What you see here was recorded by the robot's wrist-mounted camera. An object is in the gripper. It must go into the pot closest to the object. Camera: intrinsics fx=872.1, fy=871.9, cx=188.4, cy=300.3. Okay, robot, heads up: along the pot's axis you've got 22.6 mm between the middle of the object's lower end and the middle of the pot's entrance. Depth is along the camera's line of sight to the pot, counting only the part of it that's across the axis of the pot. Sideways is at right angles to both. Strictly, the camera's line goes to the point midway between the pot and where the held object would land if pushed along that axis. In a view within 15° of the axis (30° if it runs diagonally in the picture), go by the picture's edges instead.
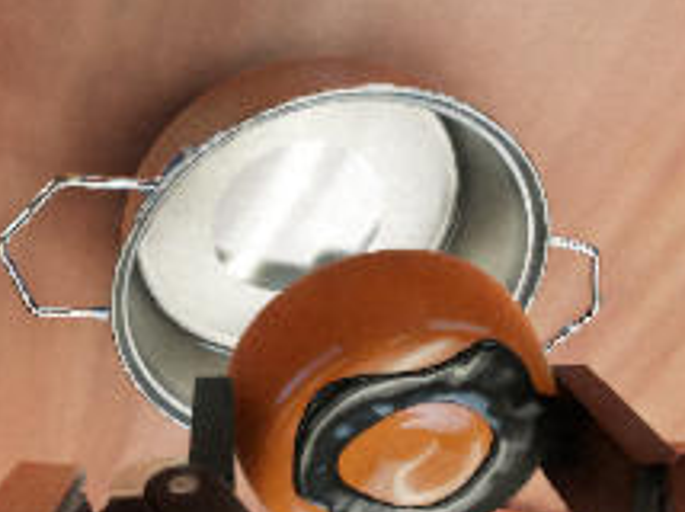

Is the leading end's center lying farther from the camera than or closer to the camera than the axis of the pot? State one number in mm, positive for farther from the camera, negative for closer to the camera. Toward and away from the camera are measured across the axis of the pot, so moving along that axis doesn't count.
0
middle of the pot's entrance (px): (333, 296)
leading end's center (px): (366, 363)
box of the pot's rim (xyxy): [116, 93, 542, 446]
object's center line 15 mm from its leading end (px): (390, 415)
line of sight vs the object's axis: 46°
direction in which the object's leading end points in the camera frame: [-0.15, -0.60, 0.79]
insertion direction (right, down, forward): [-0.15, -0.60, 0.78]
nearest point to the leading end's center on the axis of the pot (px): (364, 364)
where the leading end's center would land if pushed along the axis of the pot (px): (334, 295)
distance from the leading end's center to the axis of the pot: 0 mm
